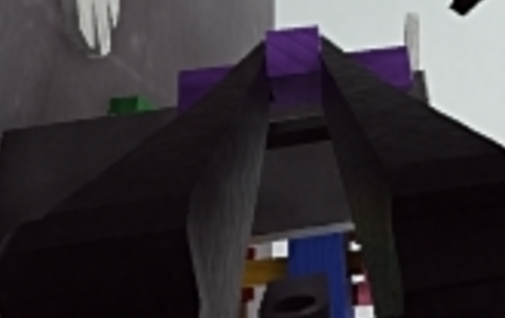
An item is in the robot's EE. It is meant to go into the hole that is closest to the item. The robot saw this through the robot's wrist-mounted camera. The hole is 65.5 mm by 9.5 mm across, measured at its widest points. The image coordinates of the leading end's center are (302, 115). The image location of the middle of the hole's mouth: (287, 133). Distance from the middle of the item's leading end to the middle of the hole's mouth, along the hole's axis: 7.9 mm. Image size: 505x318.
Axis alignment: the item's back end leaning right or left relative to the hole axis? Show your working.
Leading end at (302, 115)
50 mm back along its center line: (297, 80)
If it were straight, that would be at (276, 79)
The difference has a component of 20.6 px right
At about 3.33 px/mm, that's 20.6 / 3.33 = 6.2 mm
Its back end leans asin(6.2 / 50) = 7° that way, so its leading end points left
Answer: Right
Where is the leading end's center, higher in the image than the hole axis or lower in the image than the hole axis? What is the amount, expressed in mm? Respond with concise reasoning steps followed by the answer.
Leading end at (302, 115), hole at (287, 133)
Gap along the axis ≈ 7.9 mm
Pushed straight in, it lands at (305, 120)
Its miss has a component of 12.7 px up in the image
Scale that way ≈ 2.84 px/mm
Offset = 12.7 / 2.84 = 4.5 mm
Answer: Higher, 4.5 mm
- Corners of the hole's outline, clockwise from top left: (200, 132), (372, 107), (376, 133), (199, 159)
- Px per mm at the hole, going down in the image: 2.9
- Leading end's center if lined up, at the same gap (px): (283, 128)
